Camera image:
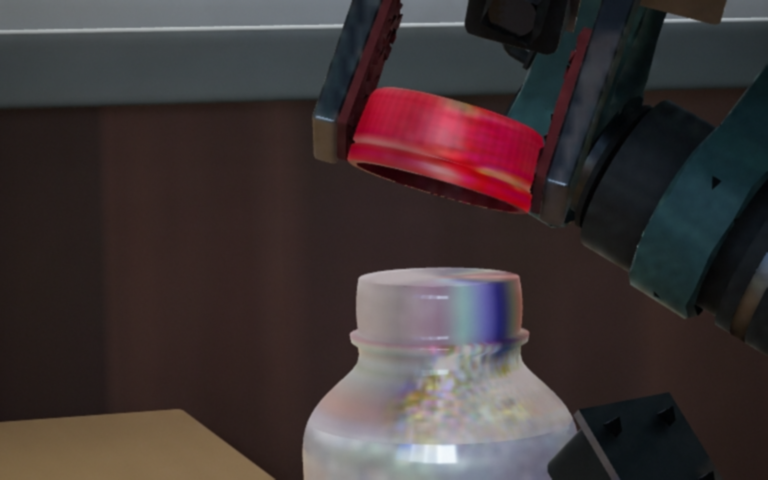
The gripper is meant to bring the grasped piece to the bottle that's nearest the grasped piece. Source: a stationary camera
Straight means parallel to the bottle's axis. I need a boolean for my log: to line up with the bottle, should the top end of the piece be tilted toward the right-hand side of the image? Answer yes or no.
no
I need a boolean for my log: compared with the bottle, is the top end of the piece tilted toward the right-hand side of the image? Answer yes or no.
yes
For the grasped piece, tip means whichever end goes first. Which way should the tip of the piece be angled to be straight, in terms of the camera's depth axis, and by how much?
Away from the camera, 10°
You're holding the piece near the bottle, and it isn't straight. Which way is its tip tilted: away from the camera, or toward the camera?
toward
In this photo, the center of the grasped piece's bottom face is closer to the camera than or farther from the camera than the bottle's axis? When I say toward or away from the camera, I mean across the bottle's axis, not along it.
closer
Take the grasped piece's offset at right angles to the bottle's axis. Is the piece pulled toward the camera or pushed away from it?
pulled
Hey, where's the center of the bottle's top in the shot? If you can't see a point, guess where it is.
[438, 277]
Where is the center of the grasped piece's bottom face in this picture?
[437, 187]
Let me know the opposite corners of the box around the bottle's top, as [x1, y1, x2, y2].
[357, 267, 520, 288]
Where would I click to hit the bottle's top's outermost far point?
[438, 267]
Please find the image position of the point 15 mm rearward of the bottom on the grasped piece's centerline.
[456, 121]
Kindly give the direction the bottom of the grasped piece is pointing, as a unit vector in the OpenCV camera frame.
[-0.28, 0.96, -0.06]
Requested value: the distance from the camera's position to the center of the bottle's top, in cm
48.4 cm
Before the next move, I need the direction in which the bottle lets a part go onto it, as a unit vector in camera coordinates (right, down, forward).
[0.01, 0.99, 0.11]
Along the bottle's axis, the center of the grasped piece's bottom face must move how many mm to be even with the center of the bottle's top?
20.3 mm
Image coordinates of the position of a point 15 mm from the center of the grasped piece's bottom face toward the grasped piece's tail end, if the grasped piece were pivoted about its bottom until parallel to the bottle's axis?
[436, 118]
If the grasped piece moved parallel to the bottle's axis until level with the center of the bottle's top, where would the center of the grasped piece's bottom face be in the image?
[438, 280]
